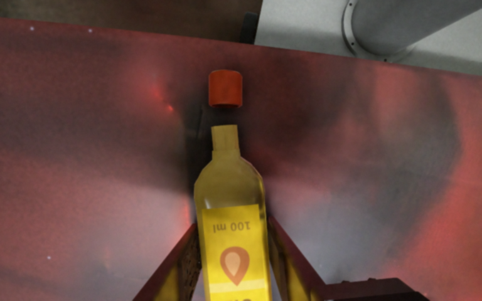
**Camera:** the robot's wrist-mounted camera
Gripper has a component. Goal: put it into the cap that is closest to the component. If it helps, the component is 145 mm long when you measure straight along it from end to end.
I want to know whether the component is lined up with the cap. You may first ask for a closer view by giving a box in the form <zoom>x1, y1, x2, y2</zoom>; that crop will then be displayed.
<zoom>160, 80, 320, 240</zoom>
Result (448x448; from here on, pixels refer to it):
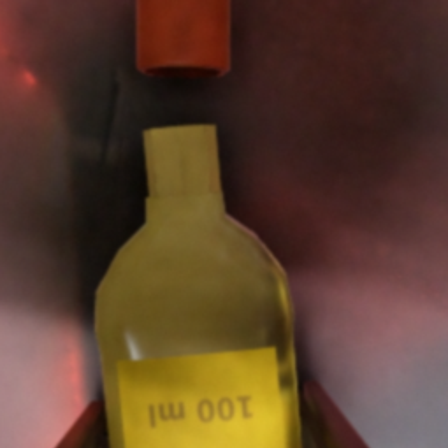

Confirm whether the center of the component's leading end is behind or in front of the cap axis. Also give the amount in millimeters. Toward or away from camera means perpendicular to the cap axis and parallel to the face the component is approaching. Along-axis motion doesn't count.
Unclear from this view: probably between 7.0 mm in front and 4.0 mm behind. A closer look or another angle would help.

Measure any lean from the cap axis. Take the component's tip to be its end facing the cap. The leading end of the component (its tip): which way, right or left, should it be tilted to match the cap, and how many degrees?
Right, 5°

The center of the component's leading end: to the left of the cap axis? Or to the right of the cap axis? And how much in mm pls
left, 0.9 mm

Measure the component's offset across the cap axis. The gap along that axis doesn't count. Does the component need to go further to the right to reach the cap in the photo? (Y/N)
Y

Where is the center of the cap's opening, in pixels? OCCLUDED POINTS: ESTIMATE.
(183, 72)

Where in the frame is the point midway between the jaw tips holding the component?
(209, 445)

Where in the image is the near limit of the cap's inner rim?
(183, 66)

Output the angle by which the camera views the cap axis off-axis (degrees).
82°

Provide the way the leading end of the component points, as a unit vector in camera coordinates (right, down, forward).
[-0.08, -0.99, -0.07]

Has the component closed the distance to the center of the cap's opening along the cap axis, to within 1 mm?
no

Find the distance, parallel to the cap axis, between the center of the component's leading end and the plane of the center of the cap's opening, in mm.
12.3 mm

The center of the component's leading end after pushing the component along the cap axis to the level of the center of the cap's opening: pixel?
(179, 71)

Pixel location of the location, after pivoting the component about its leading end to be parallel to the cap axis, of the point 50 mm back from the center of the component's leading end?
(178, 350)
